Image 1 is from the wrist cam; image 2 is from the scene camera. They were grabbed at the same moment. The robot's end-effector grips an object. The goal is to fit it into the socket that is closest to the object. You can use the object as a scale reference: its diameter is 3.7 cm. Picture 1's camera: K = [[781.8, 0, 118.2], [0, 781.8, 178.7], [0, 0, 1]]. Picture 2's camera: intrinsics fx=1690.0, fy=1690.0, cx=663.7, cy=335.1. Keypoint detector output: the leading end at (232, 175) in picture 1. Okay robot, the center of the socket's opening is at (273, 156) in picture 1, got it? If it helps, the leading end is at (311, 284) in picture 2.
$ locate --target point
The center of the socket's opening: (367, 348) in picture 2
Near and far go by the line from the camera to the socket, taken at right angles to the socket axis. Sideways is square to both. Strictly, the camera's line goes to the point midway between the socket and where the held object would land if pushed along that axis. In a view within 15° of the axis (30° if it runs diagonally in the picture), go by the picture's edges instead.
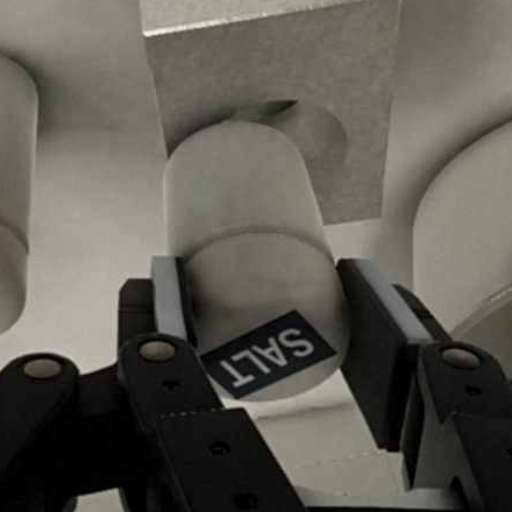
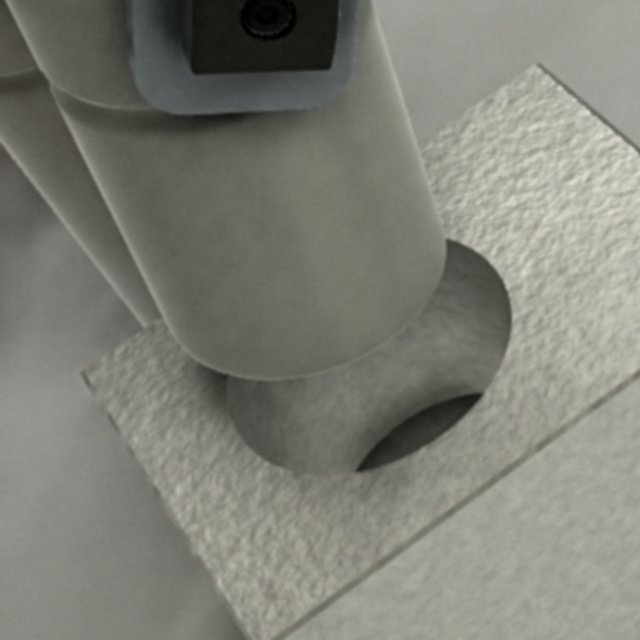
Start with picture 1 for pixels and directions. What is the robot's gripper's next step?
Swing the object's back end 8 degrees away from the camera, pivoting on its leading end. Shift the object 11.4 mm right. Then slide it straight in.
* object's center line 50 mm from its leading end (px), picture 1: (257, 318)
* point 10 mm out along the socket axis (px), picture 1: (280, 183)
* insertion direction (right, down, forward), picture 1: [-0.03, -0.71, 0.70]
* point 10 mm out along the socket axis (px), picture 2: (337, 299)
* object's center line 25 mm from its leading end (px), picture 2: (250, 134)
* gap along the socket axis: 4.1 mm
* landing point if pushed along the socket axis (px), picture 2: (323, 304)
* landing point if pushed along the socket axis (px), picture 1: (230, 165)

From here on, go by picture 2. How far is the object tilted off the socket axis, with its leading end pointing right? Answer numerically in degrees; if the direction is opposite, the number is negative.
-8

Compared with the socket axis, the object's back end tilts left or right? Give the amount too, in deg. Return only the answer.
right, 8 degrees
